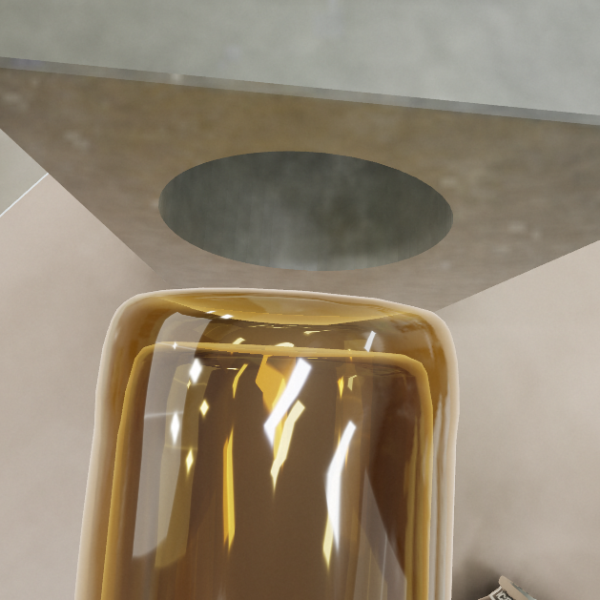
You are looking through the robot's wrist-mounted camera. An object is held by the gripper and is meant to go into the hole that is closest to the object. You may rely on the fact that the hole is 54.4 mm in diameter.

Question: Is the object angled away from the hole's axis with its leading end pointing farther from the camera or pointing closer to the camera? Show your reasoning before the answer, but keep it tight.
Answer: If it were straight, the object would be seen about 79° from end-on
It's seen about 85° from end-on
Its tail end leans 85 - 79 = 6° farther from the camera, so its leading end points closer to the camera
Final answer: Closer

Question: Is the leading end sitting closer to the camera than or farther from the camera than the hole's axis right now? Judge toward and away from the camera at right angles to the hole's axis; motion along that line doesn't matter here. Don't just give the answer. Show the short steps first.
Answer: Leading end at x=285, y=305, hole at x=303, y=231
Gap along the axis ≈ 16.8 mm
Pushed straight in, it lands at x=291, y=210
Its miss has a component of 19.9 px closer to the camera
Scale that way ≈ 2.15 px/mm
Offset = 19.9 / 2.15 = 9.3 mm
Final answer: Closer

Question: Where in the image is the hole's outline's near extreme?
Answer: x=311, y=151

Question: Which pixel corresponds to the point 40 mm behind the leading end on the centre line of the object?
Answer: x=269, y=560

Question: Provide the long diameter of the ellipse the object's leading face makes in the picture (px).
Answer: 314 px

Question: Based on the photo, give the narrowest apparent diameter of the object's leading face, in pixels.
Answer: 31 px

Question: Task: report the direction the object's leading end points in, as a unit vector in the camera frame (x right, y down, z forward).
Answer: [0.06, -0.99, 0.09]

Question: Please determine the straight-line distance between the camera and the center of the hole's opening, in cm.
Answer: 7.9 cm

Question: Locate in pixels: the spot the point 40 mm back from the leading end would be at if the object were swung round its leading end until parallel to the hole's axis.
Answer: x=267, y=574
